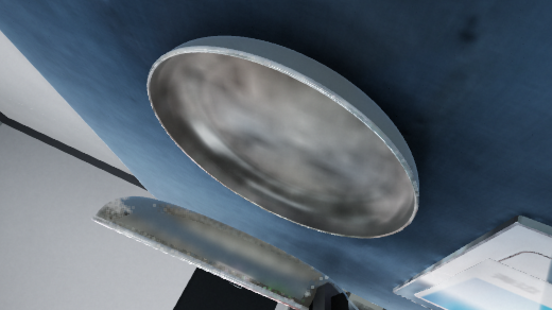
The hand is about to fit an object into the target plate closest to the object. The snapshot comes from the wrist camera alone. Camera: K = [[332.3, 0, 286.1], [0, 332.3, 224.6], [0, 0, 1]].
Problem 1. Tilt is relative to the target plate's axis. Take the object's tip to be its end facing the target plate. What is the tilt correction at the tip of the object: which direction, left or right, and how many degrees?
Right, 3°
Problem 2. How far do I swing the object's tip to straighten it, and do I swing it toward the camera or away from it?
4°, away from the camera
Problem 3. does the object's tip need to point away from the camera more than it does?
yes
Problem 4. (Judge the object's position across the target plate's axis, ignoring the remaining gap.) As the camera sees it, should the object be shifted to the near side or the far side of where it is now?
the near side
